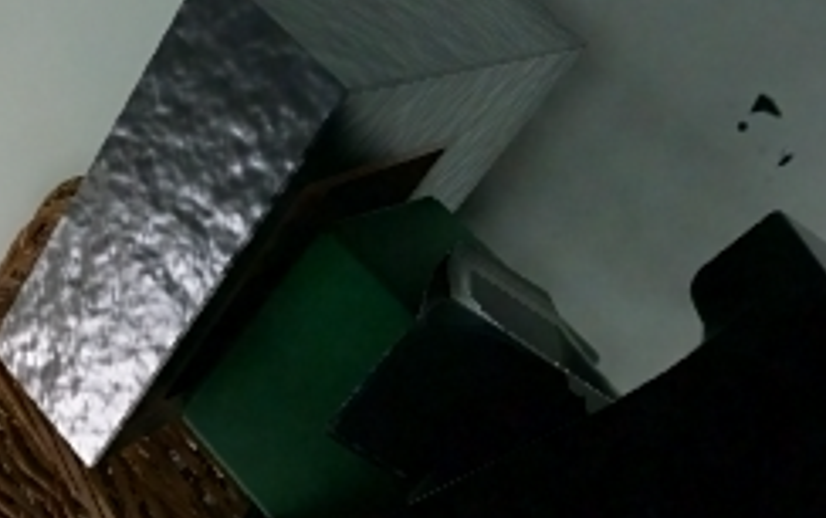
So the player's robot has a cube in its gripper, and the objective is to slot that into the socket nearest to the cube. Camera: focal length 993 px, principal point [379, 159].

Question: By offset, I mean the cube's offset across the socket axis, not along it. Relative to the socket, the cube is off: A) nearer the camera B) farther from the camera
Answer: B

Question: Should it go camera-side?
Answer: Yes.

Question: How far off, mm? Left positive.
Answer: 3.8 mm
